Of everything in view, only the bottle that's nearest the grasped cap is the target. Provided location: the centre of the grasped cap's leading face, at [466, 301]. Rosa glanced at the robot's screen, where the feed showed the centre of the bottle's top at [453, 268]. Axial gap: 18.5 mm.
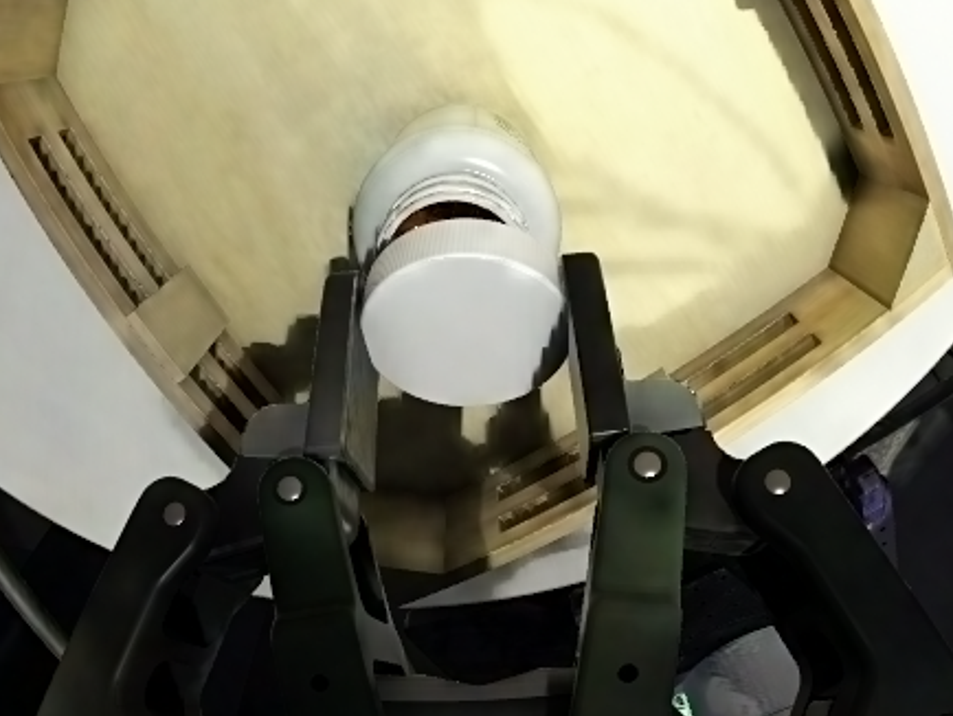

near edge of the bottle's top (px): [457, 192]
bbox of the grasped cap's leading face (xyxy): [365, 217, 568, 369]
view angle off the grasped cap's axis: 42 degrees
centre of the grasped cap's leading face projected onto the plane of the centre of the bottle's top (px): [467, 269]
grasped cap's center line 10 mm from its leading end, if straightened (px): [466, 323]

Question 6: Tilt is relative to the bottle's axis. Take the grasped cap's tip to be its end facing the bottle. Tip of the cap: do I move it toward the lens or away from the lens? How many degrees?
Away from the lens, 18°

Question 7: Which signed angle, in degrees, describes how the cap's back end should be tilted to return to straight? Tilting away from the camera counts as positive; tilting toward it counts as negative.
-18°

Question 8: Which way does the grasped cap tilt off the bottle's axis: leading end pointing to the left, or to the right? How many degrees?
left, 1 degree
